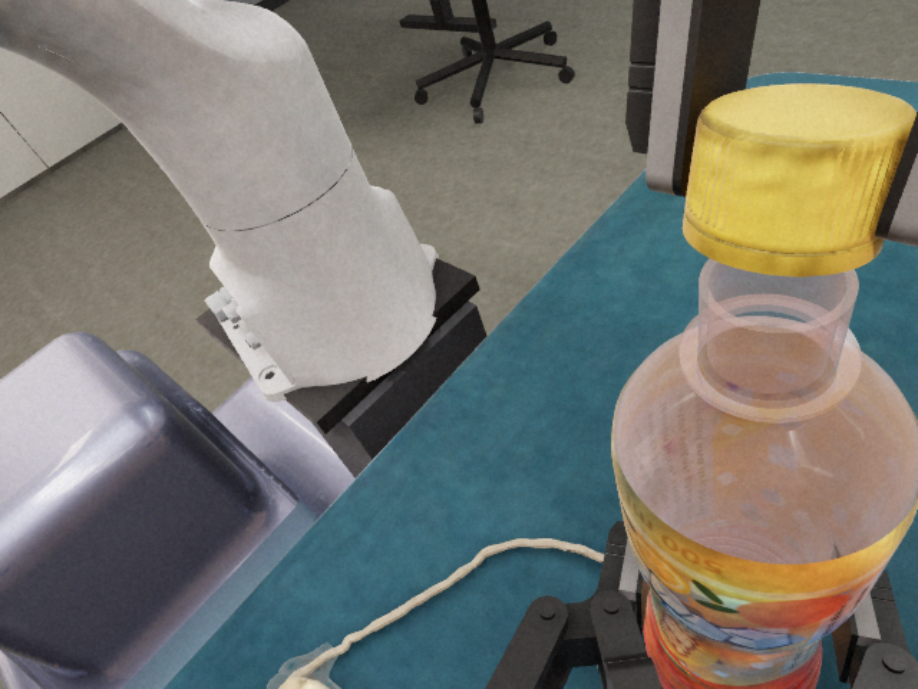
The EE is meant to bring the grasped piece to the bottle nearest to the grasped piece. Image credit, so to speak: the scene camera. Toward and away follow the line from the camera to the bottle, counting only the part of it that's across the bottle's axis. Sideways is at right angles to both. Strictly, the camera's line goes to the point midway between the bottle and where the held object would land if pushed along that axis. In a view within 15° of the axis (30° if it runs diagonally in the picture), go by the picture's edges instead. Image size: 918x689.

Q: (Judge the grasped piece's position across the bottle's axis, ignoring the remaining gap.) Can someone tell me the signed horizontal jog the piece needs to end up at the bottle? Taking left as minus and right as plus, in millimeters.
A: +0.8 mm
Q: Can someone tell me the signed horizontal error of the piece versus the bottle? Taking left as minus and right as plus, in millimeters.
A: -0.8 mm
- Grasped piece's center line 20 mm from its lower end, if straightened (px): (792, 123)
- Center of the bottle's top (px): (775, 280)
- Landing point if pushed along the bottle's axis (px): (771, 268)
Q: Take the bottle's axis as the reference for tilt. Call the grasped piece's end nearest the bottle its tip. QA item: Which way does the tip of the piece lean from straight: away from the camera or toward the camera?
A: The tip leans 14° toward the camera.
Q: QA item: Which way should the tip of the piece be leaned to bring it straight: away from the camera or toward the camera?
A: The tip should be leaned 14° away from the camera.
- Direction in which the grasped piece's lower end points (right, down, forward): [0.11, 0.80, 0.59]
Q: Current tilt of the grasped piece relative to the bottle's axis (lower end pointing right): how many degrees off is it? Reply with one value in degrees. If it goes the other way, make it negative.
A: -4
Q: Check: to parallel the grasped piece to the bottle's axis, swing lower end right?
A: Yes
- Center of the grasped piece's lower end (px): (777, 230)
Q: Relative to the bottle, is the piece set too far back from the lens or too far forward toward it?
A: Too far back from the lens, 3.0 mm.
